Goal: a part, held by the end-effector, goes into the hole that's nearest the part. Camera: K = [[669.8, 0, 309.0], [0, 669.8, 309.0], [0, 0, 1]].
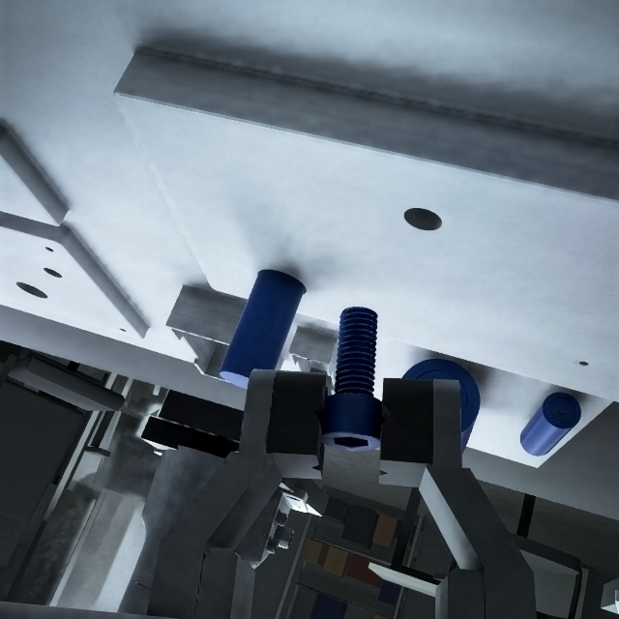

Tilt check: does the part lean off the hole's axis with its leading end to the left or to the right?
left
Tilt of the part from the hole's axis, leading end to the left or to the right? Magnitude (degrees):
left, 13 degrees
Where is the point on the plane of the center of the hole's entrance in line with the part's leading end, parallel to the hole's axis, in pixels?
[396, 201]
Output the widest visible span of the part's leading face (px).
38 px
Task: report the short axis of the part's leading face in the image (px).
17 px
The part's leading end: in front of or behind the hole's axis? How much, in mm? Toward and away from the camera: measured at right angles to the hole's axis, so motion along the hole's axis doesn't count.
in front, 4.3 mm
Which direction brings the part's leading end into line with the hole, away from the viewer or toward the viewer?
away
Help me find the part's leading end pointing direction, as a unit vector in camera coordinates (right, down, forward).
[0.09, -0.88, 0.46]
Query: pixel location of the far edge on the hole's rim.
[419, 229]
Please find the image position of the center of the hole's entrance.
[422, 219]
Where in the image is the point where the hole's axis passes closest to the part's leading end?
[387, 331]
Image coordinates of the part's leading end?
[359, 314]
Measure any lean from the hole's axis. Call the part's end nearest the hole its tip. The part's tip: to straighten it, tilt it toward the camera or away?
Toward, by 6°.
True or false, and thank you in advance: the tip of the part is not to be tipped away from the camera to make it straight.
True
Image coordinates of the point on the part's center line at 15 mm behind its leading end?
[354, 379]
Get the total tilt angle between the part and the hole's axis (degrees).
15 degrees
